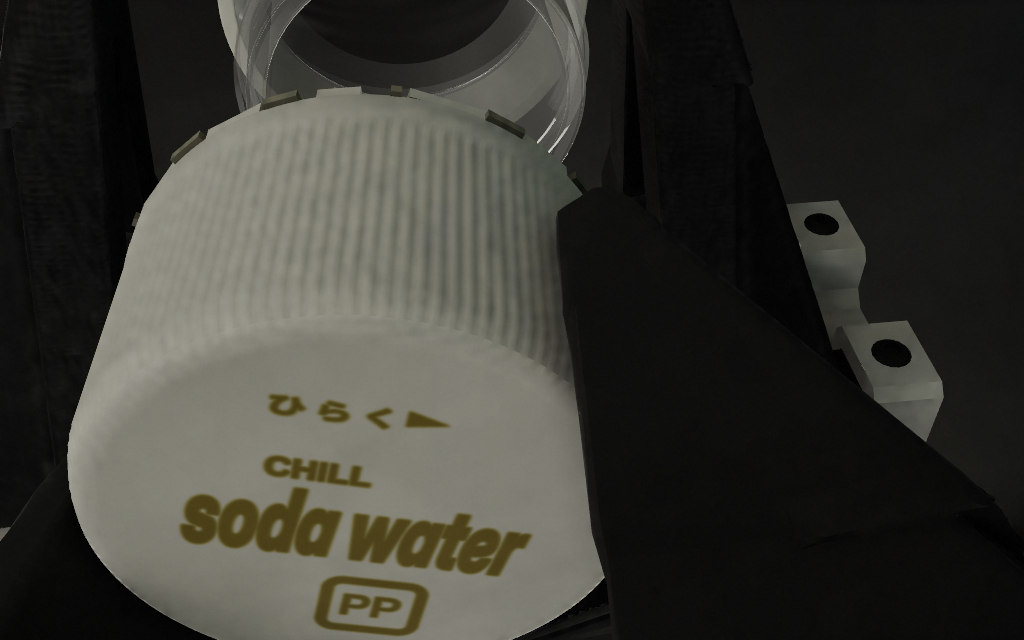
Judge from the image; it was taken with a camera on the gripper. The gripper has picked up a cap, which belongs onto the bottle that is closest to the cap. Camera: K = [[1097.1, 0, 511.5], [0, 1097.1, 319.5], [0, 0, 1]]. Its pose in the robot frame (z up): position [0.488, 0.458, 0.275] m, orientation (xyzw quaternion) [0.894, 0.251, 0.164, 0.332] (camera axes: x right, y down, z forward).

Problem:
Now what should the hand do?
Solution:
Swing the cap's tail end 5° to the right, pivoting on its leading end. Shift the cap 3.9 mm to the right and 4.0 mm toward the viewer. Then slide it straight on.
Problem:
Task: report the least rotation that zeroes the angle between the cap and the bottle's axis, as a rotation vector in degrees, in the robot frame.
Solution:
[-2, 5, 0]
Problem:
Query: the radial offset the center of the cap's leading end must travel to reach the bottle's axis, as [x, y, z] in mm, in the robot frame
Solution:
[1.0, 5.5, 0.0]
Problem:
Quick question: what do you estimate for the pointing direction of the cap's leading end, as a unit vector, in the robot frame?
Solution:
[0.08, 0.04, -1.00]
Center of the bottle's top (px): x=419, y=105
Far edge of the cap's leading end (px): x=395, y=451
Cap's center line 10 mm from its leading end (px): x=369, y=407
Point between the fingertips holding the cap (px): x=412, y=429
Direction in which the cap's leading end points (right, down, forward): [-0.04, -0.67, 0.74]
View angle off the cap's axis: 41°
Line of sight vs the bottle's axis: 32°
